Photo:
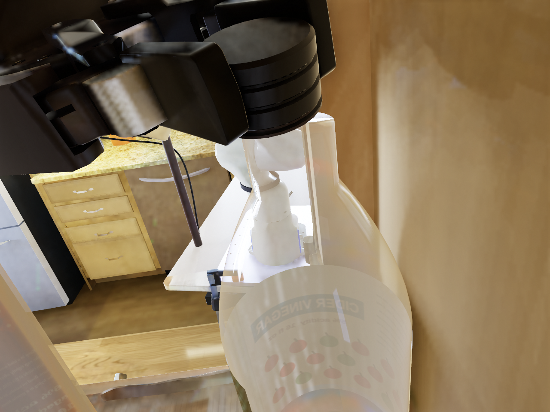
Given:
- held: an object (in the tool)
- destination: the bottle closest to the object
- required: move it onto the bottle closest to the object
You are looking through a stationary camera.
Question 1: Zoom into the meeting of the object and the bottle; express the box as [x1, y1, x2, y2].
[190, 20, 380, 210]
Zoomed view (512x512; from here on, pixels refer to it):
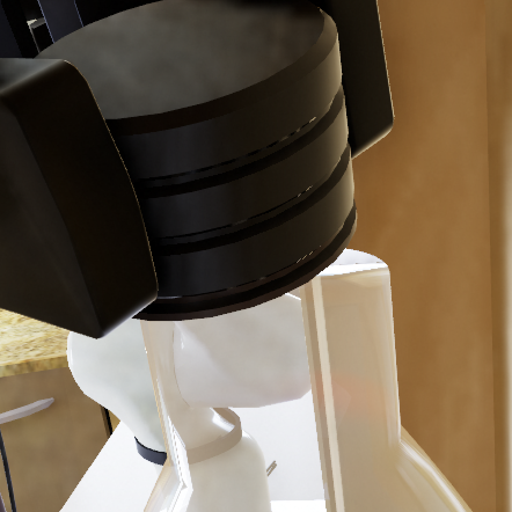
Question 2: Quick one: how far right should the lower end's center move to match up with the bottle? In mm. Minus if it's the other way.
+4.4
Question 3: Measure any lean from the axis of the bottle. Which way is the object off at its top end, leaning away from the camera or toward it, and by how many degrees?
Toward the camera, 14°
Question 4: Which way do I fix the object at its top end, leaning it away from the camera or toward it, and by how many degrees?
Away from the camera, 14°
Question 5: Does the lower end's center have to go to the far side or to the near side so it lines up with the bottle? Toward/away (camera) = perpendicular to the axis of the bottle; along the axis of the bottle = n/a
Near side
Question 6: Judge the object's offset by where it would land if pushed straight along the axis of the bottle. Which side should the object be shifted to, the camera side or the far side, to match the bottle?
The camera side, 5.1 mm.
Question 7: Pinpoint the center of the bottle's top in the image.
[261, 286]
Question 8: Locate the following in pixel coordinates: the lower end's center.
[210, 237]
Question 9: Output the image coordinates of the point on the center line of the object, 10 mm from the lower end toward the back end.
[189, 143]
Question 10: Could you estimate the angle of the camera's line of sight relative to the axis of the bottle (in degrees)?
72
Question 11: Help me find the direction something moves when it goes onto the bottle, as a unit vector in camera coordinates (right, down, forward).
[0.15, 0.86, 0.49]
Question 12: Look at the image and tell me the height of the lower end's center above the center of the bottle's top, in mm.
4.2
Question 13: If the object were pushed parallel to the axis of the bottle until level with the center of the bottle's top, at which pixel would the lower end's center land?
[216, 277]
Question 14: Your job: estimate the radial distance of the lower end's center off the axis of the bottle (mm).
6.8
